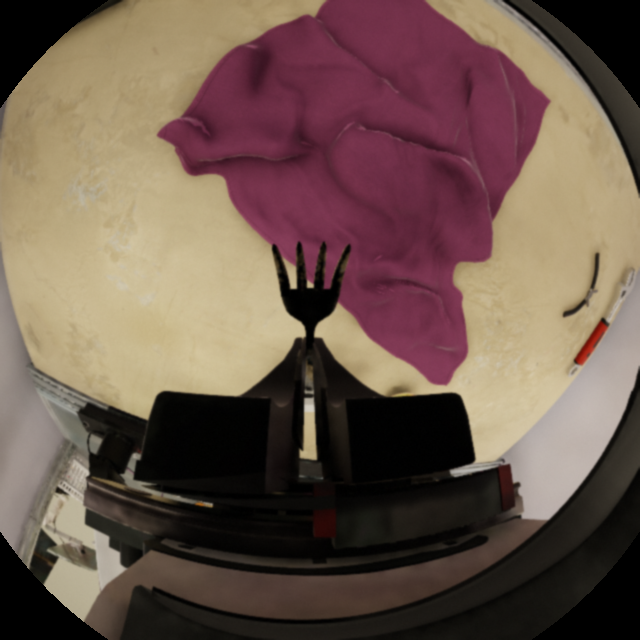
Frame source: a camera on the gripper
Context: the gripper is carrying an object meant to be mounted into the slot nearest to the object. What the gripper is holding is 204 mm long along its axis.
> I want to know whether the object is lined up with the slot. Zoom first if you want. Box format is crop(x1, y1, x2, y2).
crop(260, 350, 360, 450)
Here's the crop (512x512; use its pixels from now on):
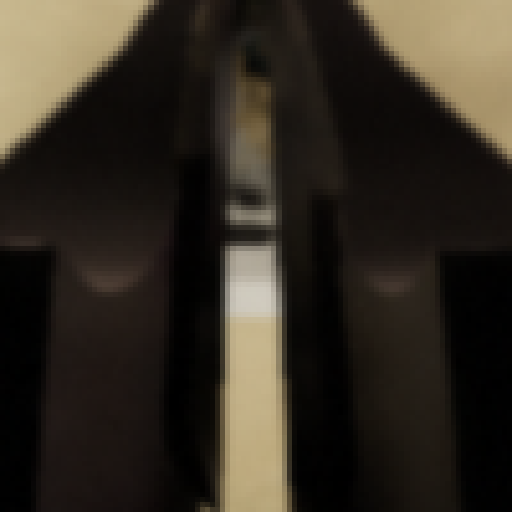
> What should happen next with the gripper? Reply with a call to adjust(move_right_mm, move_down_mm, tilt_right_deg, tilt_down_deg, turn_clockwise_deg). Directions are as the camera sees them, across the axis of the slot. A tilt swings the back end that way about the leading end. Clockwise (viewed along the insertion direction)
adjust(-1.7, 4.8, 0, -3, 0)
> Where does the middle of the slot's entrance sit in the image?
(244, 233)
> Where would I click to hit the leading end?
(253, 209)
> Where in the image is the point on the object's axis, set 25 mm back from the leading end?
(254, 180)
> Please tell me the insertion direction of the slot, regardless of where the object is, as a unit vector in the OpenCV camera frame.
[-0.05, 0.51, 0.86]
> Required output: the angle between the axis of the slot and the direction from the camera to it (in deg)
14.0
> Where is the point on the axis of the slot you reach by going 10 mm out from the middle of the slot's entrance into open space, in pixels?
(244, 220)
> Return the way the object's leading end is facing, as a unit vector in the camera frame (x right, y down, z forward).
[-0.04, 0.46, 0.89]
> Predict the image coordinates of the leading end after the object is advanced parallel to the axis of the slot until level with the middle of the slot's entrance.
(253, 209)
